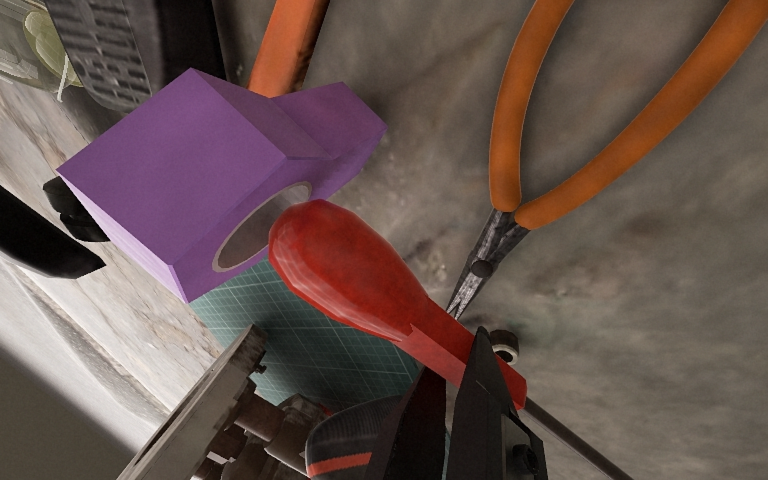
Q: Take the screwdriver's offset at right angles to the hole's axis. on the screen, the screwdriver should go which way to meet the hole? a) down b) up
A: a

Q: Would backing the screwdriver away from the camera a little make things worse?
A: No

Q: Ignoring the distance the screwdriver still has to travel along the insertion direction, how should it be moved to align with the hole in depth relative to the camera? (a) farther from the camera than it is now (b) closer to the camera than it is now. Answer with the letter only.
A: a

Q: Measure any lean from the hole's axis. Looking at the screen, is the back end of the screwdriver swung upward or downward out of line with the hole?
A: upward

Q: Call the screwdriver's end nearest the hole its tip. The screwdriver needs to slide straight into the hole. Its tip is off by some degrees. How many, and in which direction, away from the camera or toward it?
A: 2 degrees, toward the camera.

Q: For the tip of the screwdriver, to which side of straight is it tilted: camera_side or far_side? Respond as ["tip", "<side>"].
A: ["tip", "camera_side"]

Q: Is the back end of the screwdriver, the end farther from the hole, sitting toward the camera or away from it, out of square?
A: Away from it
